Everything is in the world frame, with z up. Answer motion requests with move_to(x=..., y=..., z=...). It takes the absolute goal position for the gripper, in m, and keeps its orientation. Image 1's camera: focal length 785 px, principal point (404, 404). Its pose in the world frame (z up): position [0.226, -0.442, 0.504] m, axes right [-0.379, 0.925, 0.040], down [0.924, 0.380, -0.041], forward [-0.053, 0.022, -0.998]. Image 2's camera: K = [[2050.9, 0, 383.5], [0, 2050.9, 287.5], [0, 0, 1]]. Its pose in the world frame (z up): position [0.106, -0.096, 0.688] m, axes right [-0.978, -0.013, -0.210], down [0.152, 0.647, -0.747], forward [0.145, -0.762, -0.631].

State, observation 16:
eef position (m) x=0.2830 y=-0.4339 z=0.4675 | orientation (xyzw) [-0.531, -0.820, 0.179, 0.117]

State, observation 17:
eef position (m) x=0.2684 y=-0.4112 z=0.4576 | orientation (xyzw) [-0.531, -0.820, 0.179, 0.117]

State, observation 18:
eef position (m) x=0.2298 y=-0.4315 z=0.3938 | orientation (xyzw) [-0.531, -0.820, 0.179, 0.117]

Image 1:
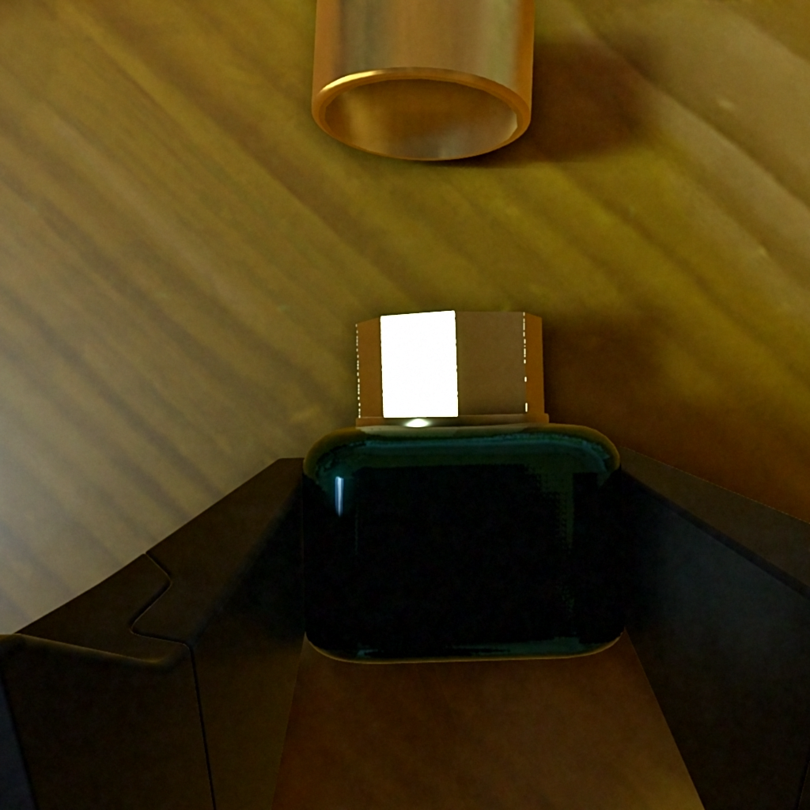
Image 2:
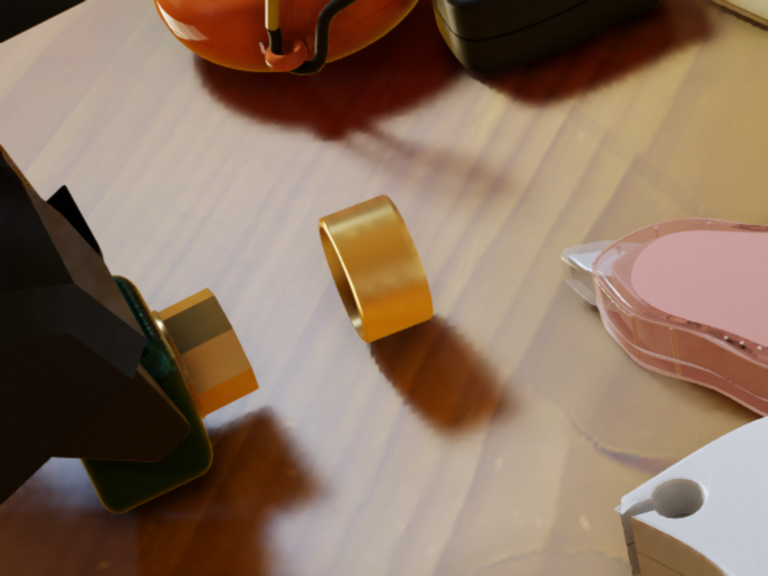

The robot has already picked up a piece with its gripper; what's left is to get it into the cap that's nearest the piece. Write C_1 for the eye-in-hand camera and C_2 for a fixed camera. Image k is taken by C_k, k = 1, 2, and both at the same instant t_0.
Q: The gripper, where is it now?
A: x=0.2298 y=-0.4315 z=0.3938
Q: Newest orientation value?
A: [-0.531, -0.820, 0.179, 0.117]
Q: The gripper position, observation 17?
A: x=0.2684 y=-0.4112 z=0.4576
